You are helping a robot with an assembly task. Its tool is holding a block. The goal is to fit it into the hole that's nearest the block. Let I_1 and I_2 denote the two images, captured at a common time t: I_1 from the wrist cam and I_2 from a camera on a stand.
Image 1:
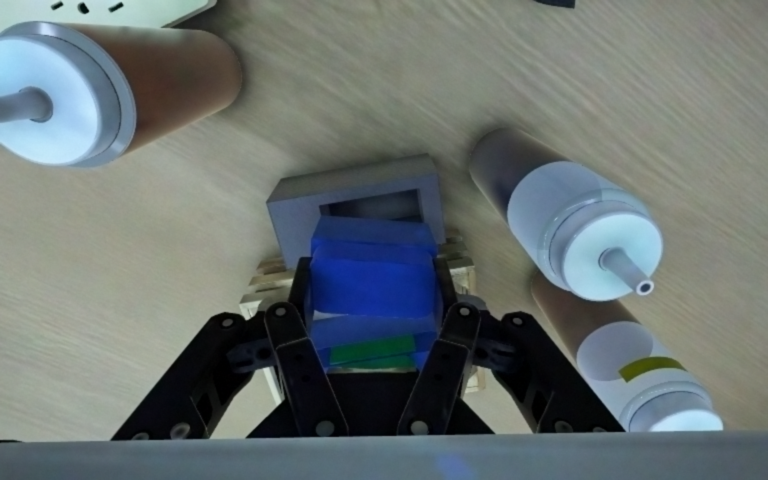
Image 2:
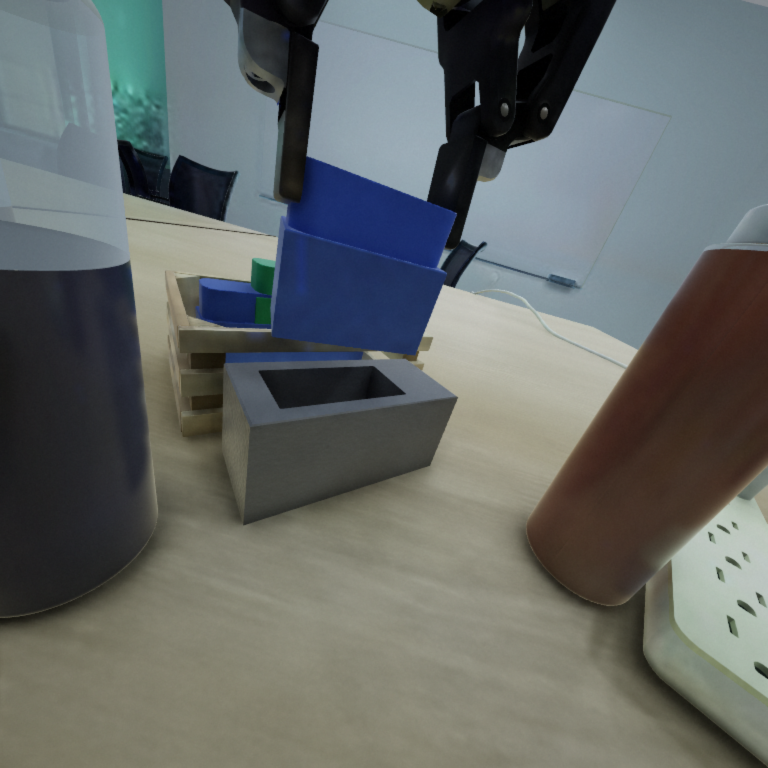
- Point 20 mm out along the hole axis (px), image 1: (373, 233)
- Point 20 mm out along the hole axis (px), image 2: (344, 344)
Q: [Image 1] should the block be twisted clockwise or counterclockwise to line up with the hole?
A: counterclockwise
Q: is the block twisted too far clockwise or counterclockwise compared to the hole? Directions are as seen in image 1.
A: clockwise
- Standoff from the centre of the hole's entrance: 24.3 mm
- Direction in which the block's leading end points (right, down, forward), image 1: [-0.02, -0.35, 0.94]
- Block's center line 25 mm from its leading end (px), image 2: (357, 276)
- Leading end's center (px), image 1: (373, 244)
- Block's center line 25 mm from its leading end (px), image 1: (372, 261)
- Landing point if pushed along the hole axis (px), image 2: (334, 377)
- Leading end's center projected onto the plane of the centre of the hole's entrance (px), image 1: (372, 227)
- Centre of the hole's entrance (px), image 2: (336, 383)
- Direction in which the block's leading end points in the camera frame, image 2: [-0.29, 0.82, 0.49]
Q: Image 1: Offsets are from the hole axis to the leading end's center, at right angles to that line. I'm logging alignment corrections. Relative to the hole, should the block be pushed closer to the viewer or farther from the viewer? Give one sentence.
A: It should be pushed closer to the viewer.
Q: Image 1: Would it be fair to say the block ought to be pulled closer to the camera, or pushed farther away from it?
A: pulled
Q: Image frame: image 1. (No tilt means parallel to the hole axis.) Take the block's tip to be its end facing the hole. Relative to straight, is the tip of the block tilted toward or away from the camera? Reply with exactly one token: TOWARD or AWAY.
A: AWAY
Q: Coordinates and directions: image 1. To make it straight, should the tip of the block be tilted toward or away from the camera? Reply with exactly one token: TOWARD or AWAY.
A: TOWARD
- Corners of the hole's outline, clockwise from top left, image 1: (318, 205), (419, 188), (426, 234), (329, 250)
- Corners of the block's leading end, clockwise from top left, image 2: (270, 306), (393, 327), (415, 355), (271, 336)
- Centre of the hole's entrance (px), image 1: (373, 220)
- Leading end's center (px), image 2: (343, 331)
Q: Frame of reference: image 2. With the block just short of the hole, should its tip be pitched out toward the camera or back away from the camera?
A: Out toward the camera
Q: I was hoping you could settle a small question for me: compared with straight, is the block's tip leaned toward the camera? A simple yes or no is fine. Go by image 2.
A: No
